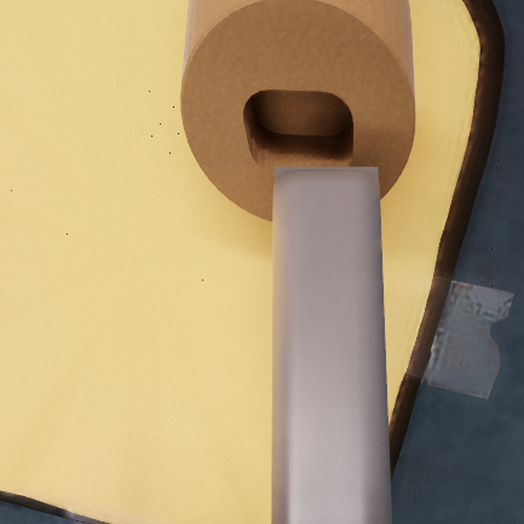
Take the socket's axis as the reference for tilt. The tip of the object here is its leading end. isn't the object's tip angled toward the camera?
yes
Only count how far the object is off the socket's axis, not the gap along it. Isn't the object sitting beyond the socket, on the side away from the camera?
Yes
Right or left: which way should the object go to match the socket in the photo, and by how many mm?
Left, 10 mm
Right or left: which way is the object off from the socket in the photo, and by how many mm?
Right, 10 mm
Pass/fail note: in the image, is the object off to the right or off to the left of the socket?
Off to the right
